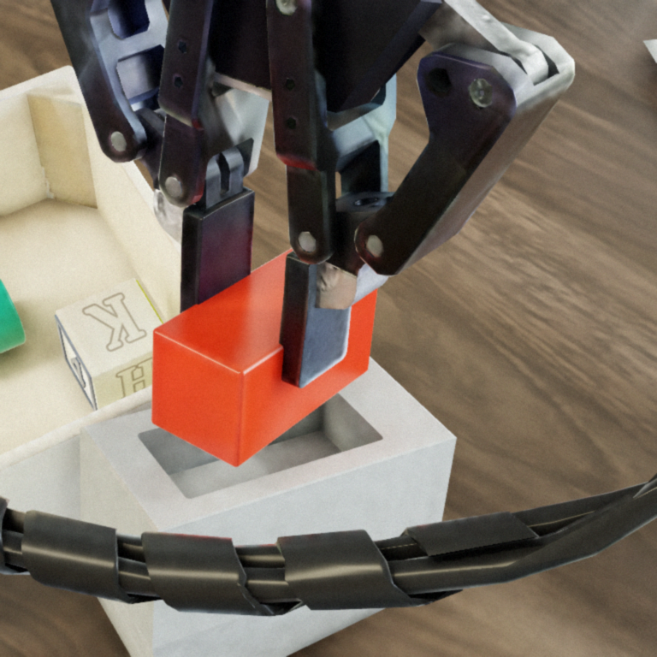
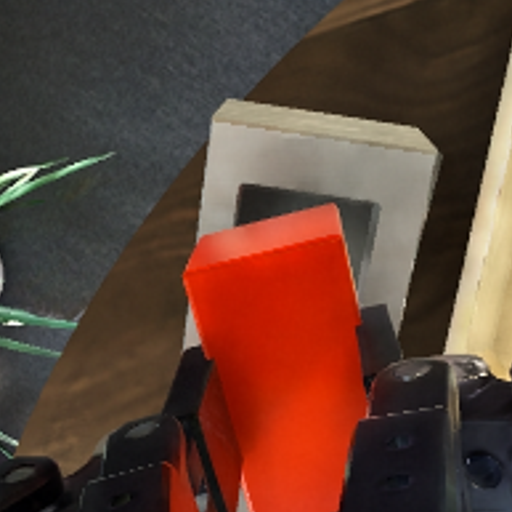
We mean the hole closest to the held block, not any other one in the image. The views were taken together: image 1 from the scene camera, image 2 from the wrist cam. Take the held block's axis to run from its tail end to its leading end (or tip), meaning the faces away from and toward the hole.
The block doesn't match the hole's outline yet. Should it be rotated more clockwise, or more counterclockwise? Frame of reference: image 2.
It should be rotated more clockwise.
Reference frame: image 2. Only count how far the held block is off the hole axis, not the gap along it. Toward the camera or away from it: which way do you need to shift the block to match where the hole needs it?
Toward
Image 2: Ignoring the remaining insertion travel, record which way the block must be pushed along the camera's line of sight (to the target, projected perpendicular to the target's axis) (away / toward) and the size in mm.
Toward, 1.9 mm
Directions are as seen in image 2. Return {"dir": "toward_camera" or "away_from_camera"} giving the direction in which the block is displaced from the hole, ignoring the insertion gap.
{"dir": "away_from_camera"}
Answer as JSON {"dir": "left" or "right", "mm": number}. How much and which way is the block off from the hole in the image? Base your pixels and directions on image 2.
{"dir": "right", "mm": 3.0}
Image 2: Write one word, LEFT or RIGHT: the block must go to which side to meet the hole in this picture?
LEFT
